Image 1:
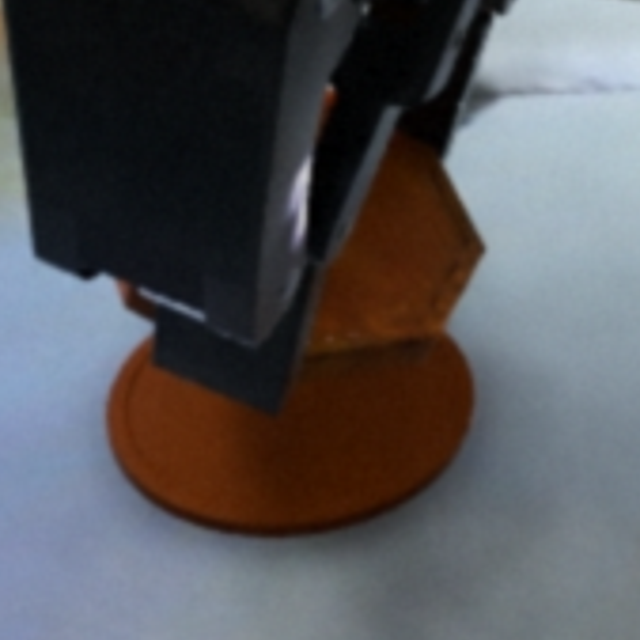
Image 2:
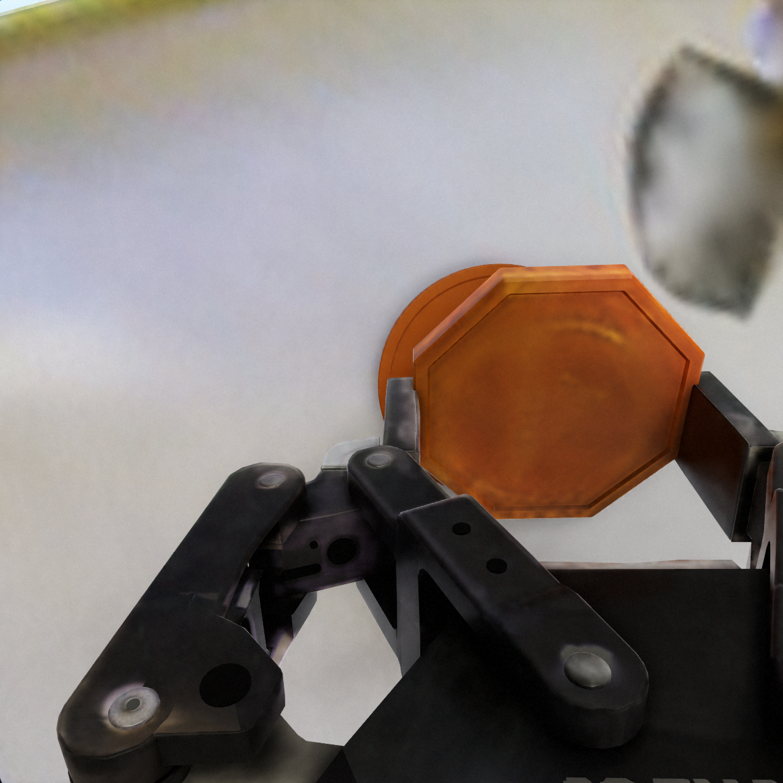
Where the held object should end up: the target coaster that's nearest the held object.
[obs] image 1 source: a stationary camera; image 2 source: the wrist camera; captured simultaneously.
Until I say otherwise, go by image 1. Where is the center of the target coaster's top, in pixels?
(300, 389)
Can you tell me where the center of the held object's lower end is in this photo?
(292, 230)
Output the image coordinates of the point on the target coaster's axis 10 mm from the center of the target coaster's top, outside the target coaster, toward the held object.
(301, 349)
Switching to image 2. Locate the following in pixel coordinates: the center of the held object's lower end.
(547, 394)
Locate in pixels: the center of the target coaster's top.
(496, 384)
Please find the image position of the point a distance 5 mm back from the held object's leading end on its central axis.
(550, 405)
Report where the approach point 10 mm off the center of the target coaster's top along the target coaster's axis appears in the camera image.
(504, 391)
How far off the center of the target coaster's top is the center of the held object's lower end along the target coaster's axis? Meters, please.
0.033 m
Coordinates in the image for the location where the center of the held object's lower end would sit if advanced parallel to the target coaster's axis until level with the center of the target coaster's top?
(512, 369)
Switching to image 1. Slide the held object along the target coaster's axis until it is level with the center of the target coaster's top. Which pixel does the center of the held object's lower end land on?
(292, 369)
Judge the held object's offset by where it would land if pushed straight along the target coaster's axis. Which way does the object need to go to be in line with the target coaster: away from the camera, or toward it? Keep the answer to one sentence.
It needs to go toward the camera.
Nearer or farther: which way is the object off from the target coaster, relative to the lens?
Farther
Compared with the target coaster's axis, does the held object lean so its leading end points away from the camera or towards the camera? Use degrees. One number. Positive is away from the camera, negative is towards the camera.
14
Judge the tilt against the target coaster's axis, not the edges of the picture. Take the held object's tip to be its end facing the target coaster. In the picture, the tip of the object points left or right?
left
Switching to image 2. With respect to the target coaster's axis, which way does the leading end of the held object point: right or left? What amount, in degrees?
Right, 5°
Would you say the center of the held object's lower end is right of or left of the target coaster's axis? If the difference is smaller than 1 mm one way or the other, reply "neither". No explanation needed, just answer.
Right
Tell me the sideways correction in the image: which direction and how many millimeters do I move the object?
Left, 4 mm
